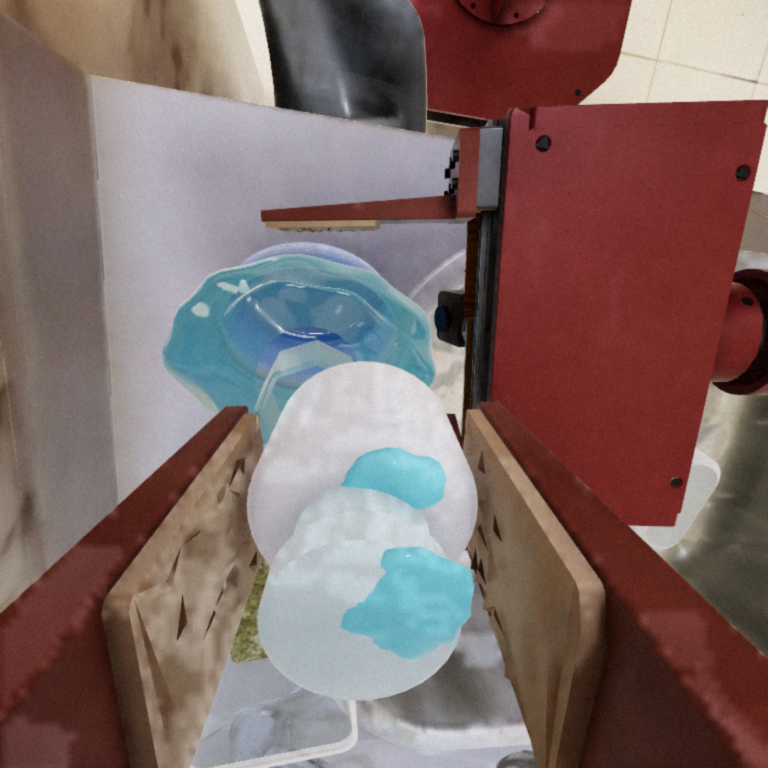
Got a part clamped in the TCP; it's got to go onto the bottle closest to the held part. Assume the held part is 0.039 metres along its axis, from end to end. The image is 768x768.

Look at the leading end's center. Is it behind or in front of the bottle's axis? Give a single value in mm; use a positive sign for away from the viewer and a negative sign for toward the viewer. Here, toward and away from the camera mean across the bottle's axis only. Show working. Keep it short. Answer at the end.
Leading end at (364, 446), bottle at (313, 415)
Gap along the axis ≈ 21.0 mm
Pushed straight on, it lands at (353, 405)
Its miss has a component of 4.6 px toward the viewer
Scale that way ≈ 4.22 px/mm
Offset = 4.6 / 4.22 = 1.1 mm
Final answer: -1.1
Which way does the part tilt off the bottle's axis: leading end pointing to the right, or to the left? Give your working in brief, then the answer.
Leading end at (364, 446)
30 mm back along its center line: (362, 566)
If it were straight, that would be at (394, 562)
The difference has a component of 32.1 px to the left
At about 9.0 px/mm, that's 32.1 / 9.0 = 3.6 mm
Its back end leans asin(3.6 / 30) = 7° that way, so its leading end points to the right
Final answer: Right
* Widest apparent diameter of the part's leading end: 175 px
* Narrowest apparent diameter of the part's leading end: 158 px
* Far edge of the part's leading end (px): (372, 520)
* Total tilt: 7°
